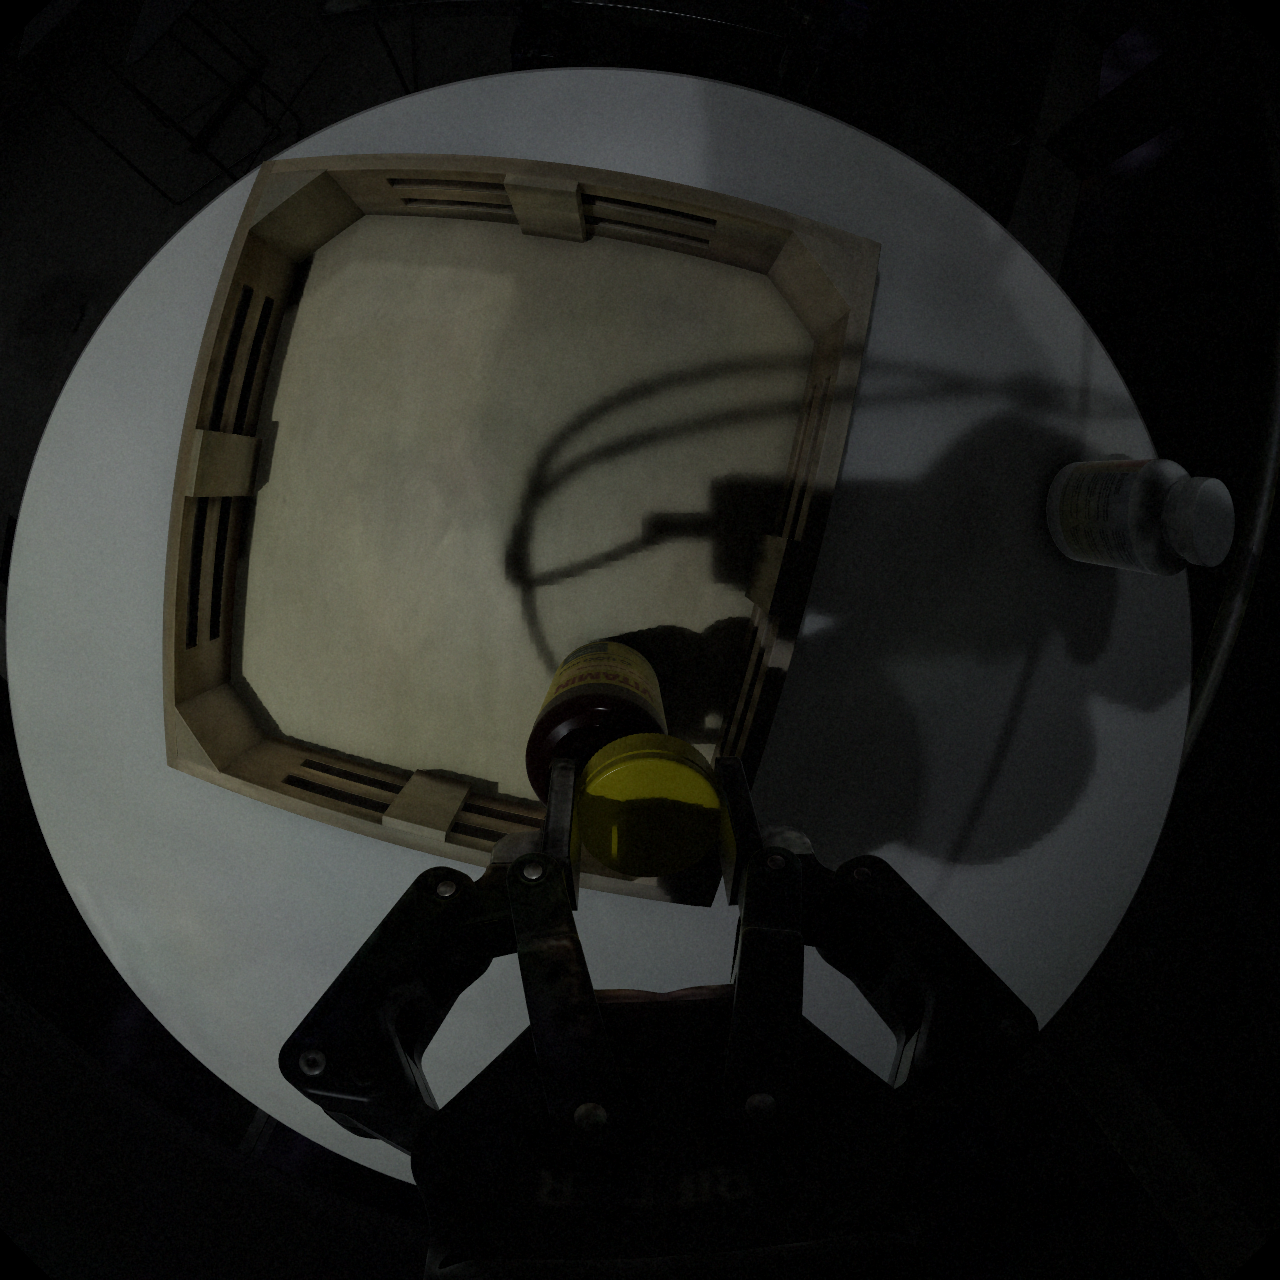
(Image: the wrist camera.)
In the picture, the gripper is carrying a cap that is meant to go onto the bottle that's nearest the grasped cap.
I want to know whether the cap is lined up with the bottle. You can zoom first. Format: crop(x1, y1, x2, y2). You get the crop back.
crop(510, 590, 870, 950)
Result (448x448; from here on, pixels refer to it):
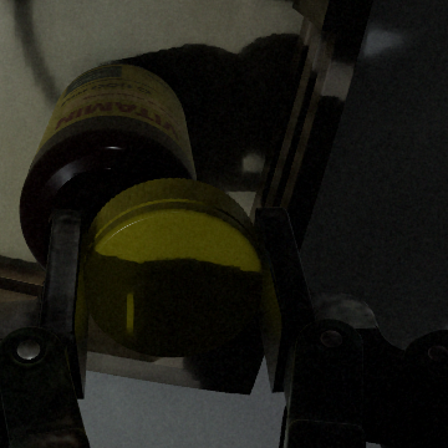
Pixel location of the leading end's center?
(171, 255)
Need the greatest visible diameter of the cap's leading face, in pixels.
174
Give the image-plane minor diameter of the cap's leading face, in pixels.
146
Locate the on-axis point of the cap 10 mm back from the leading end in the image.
(173, 278)
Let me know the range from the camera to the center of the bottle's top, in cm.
18.9 cm
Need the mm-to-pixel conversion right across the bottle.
4.0
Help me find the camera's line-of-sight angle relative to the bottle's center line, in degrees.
27
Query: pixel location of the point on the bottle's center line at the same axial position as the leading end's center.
(103, 278)
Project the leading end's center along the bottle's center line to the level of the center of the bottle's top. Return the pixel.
(169, 228)
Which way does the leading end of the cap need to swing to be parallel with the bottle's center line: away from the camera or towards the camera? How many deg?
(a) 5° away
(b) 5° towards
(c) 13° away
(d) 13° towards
a
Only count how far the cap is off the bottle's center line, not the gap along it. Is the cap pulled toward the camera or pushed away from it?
pulled
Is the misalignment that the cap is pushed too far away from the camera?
No
